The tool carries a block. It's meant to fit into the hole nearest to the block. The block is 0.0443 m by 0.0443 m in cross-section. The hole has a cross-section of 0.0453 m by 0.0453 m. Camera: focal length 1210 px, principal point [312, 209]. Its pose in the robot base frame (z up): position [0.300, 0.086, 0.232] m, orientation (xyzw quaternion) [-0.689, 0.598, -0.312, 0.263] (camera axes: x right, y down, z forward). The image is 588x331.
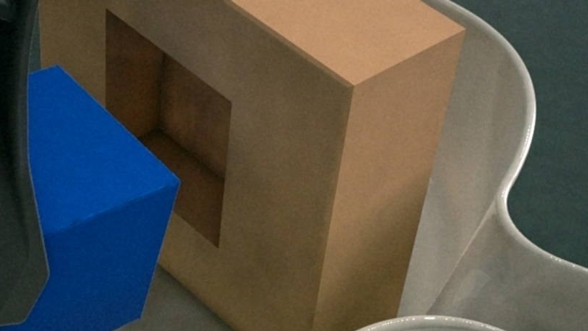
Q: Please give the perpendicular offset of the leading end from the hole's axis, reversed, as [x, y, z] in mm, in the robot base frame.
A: [2.9, 3.4, 5.4]
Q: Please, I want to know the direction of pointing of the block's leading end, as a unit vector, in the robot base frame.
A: [0.77, -0.63, -0.13]
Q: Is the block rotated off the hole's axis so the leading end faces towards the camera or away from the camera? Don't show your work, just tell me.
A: away
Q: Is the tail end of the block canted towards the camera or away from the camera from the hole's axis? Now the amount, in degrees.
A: towards, 6.4°
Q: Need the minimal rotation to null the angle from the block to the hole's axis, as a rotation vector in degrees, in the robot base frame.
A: [-5, -6, -1]
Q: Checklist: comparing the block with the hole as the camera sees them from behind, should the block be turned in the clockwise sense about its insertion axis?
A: No
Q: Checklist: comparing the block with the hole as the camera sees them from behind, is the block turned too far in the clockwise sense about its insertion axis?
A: Yes
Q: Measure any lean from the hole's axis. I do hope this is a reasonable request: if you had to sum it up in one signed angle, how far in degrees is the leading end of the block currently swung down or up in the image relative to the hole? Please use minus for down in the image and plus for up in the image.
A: -4.5°
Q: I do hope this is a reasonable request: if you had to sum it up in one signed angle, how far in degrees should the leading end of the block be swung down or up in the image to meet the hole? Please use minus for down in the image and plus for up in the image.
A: +4.5°
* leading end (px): [100, 193]
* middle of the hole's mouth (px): [163, 130]
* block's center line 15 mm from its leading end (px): [47, 214]
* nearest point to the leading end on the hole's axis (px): [88, 165]
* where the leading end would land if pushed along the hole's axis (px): [174, 156]
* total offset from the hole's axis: 7 mm
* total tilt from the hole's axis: 7.8°
